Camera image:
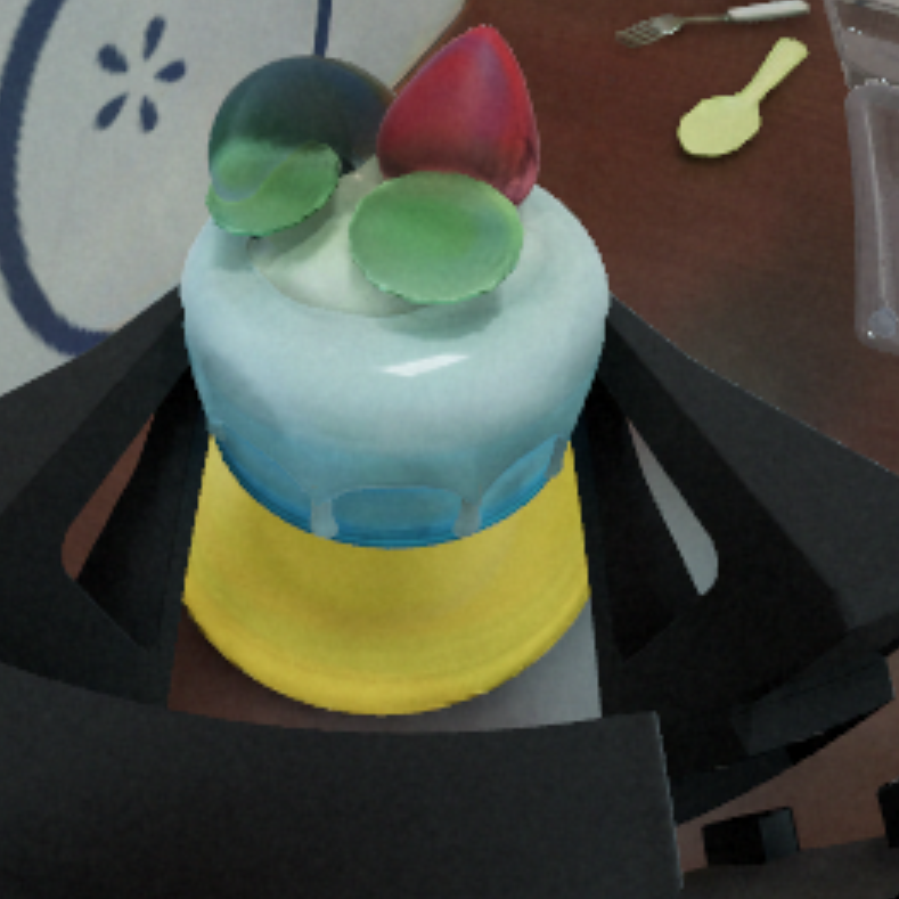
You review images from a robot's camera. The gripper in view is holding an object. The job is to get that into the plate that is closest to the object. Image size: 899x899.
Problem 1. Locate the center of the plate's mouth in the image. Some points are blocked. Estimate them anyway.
(382, 492)
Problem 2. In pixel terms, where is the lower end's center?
(392, 392)
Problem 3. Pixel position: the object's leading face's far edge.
(364, 281)
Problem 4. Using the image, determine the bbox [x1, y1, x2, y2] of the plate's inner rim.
[167, 317, 604, 707]
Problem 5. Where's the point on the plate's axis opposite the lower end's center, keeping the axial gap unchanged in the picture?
(342, 319)
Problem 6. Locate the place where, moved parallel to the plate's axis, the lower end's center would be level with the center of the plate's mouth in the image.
(414, 540)
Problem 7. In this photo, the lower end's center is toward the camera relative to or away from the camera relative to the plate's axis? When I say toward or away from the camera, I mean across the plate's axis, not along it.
toward
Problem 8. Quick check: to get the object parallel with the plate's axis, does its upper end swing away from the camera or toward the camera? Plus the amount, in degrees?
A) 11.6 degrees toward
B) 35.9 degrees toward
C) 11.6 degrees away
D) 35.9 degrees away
A
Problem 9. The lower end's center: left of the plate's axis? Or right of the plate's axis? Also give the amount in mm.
6.8 mm right
